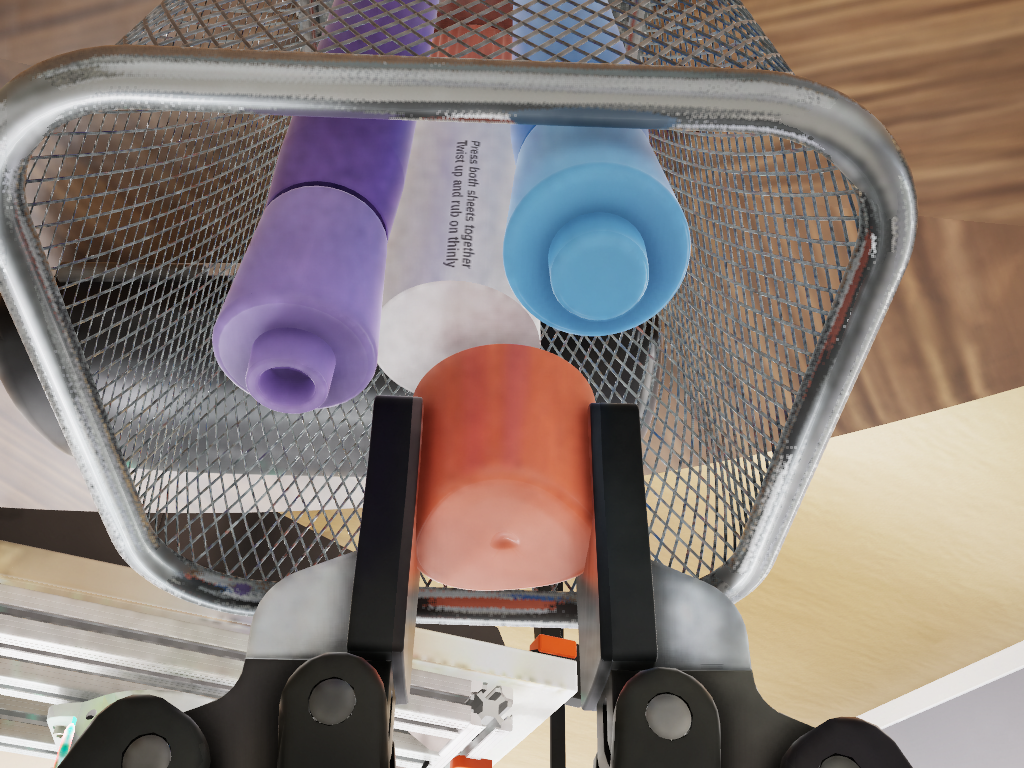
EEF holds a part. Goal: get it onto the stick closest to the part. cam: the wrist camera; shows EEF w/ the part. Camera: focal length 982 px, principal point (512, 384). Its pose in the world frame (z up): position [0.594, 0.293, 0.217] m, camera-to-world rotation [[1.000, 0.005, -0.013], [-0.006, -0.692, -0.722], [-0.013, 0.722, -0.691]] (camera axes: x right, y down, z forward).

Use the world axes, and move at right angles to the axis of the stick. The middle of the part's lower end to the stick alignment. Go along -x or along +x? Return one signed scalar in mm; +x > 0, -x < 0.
-7.5

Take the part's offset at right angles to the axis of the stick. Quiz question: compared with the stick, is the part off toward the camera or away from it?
Away from it

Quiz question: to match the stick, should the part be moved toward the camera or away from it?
Toward it

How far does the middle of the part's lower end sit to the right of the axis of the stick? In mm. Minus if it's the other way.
7.9

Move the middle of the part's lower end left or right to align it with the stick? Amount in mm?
Left, 7.9 mm

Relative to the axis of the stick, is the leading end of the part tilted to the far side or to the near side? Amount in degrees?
Far side, 2°

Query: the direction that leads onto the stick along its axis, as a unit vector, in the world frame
[0.00, 0.00, -1.00]

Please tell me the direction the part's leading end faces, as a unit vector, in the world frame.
[-0.03, -0.04, -1.00]

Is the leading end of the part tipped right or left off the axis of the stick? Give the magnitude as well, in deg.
Left, 1°

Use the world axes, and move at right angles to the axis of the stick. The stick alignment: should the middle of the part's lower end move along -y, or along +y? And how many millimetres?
+y, 5.2 mm

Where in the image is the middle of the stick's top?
(455, 345)

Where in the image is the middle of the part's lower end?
(503, 411)

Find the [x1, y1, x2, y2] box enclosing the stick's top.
[369, 280, 540, 403]

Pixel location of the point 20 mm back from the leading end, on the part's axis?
(504, 515)

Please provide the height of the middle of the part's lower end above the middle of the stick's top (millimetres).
8.9 mm

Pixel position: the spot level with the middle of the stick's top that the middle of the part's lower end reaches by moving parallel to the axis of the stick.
(504, 369)

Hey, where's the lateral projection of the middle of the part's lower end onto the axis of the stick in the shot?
(452, 387)

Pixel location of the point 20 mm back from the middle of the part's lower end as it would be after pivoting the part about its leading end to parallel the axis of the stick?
(500, 518)

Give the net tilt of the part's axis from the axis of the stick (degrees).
3°

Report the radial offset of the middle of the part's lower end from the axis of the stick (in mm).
9.1 mm
